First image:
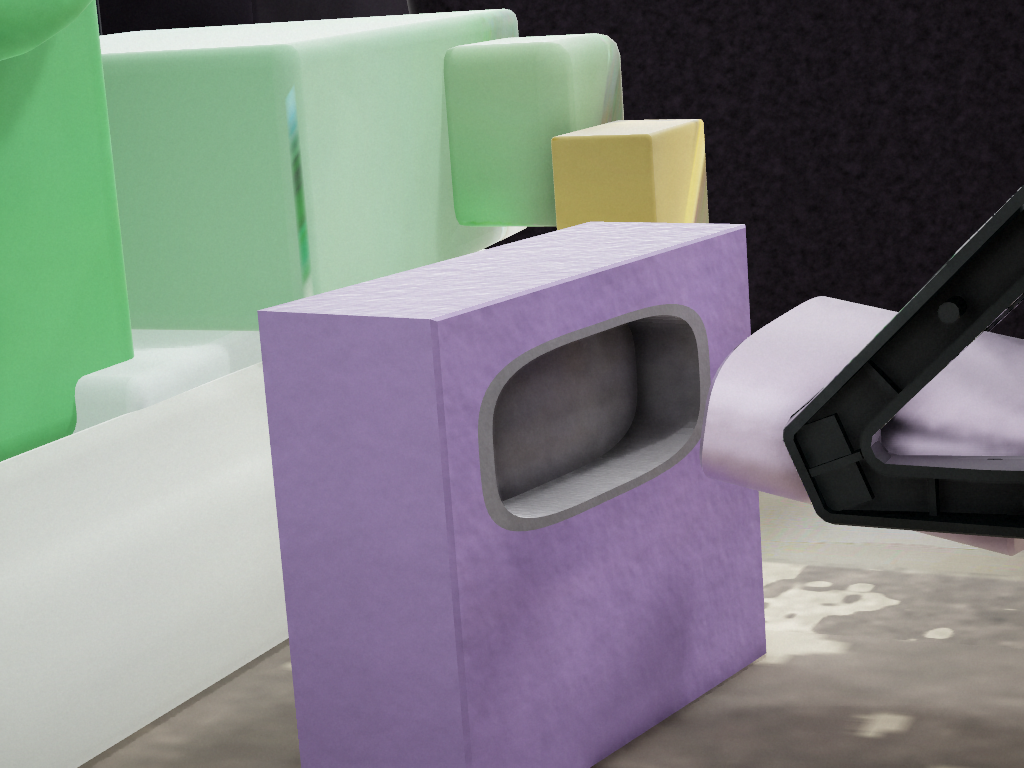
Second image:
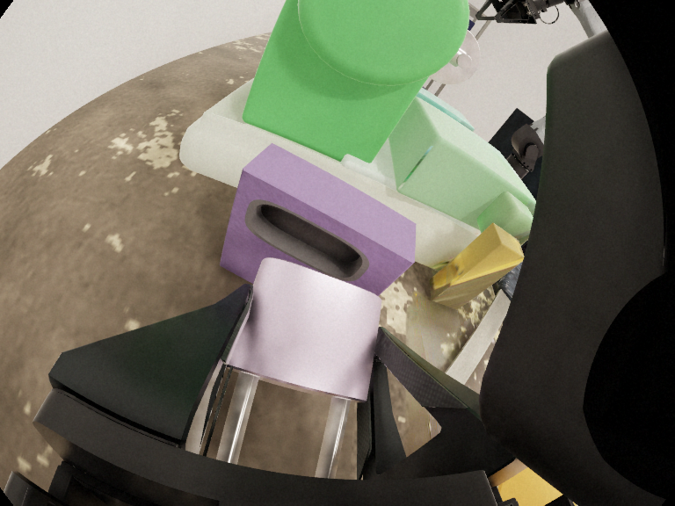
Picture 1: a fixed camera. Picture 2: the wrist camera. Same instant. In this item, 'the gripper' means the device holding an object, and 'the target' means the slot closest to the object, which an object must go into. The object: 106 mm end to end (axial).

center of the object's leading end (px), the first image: [761, 380]
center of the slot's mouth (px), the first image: [604, 412]
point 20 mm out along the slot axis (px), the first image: [723, 421]
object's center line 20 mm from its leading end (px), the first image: [891, 411]
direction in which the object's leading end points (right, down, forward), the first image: [-0.89, -0.22, 0.40]
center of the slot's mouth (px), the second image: [305, 242]
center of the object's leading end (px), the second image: [322, 282]
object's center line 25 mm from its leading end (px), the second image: [308, 338]
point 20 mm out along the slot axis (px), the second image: [290, 273]
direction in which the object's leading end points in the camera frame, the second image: [0.19, -0.82, 0.53]
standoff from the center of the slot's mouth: 19 mm
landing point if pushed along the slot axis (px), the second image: [333, 252]
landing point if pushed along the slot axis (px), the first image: [650, 373]
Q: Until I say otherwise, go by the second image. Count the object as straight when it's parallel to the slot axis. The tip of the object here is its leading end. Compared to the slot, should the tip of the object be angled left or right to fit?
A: Right.
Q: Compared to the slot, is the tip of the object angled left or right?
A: Left.
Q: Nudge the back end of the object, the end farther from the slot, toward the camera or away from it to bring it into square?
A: Toward the camera
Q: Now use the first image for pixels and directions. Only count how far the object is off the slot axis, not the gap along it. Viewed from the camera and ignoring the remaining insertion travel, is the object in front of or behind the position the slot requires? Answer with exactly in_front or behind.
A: behind
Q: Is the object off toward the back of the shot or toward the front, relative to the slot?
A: Toward the back
